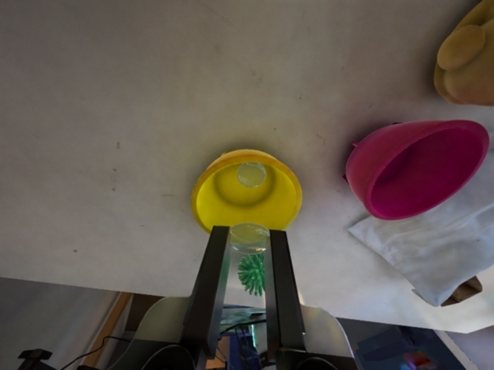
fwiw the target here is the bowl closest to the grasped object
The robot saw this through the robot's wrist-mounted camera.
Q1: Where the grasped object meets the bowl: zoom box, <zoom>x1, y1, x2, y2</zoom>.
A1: <zoom>170, 110, 340, 280</zoom>
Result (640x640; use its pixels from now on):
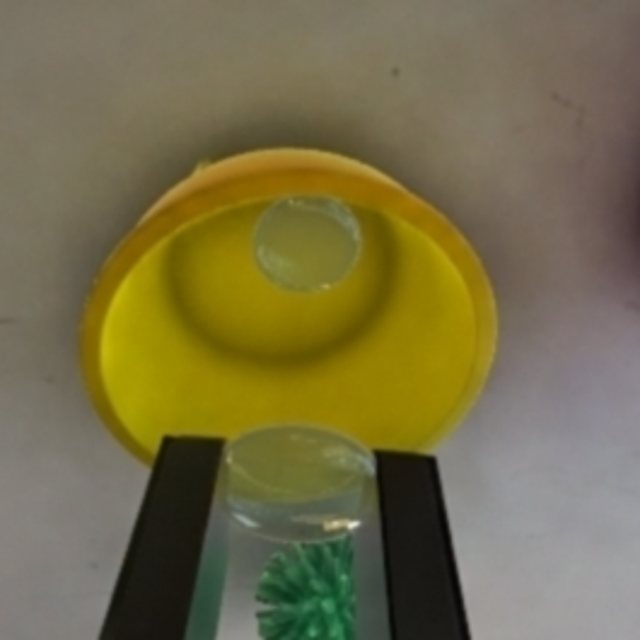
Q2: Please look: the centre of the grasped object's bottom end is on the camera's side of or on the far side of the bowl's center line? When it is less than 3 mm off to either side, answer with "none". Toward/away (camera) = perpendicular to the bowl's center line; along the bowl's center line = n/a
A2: none
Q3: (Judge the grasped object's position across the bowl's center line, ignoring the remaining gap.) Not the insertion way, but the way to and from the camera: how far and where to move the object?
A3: 2 mm closer to the camera
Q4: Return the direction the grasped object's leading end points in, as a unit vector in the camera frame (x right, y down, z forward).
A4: [0.06, -0.66, 0.75]
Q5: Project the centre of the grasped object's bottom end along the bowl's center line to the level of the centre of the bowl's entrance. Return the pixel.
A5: (289, 381)
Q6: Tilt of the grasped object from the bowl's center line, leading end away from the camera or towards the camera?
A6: Towards
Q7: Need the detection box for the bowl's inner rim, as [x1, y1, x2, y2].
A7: [101, 196, 477, 492]
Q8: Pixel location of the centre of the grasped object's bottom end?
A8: (298, 462)
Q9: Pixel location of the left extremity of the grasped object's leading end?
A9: (218, 461)
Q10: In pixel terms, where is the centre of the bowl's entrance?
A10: (292, 369)
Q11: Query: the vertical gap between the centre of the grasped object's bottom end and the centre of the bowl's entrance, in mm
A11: 15 mm
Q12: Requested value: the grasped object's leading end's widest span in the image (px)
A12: 163 px
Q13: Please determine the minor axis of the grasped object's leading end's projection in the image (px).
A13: 87 px
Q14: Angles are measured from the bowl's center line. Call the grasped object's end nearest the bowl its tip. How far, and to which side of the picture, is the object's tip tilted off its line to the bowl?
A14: 9° to the right
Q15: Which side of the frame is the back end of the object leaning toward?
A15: Left
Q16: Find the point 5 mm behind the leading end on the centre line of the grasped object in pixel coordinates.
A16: (296, 501)
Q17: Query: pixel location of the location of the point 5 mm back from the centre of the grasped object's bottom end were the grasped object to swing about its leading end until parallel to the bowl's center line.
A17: (302, 497)
